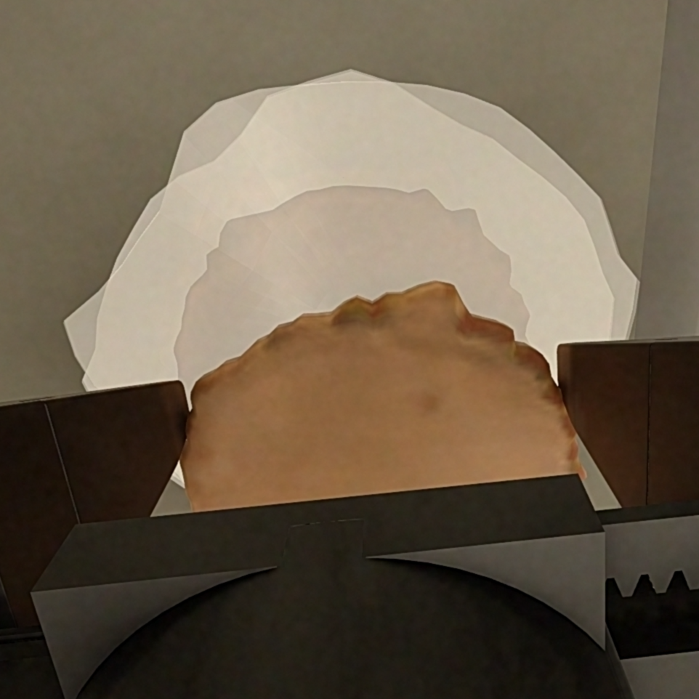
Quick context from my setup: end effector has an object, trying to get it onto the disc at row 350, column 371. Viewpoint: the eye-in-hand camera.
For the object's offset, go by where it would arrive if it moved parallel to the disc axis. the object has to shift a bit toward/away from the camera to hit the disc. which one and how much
toward, 16 mm

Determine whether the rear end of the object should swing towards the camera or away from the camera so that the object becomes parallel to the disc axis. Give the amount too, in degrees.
away, 1.4°

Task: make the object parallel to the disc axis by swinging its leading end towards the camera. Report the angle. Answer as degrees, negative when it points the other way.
1.4

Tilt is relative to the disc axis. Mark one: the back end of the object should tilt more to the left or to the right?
right

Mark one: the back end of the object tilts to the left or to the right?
left

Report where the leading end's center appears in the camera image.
(380, 460)

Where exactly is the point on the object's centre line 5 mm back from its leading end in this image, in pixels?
(380, 474)

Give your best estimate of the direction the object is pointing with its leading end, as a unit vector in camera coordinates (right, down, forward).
[-0.08, -0.55, 0.83]

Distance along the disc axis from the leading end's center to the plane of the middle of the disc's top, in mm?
22 mm

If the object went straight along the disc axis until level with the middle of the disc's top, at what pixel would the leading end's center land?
(369, 404)

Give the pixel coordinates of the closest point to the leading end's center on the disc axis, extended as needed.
(383, 404)

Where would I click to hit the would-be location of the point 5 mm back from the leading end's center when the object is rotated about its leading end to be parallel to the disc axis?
(382, 474)
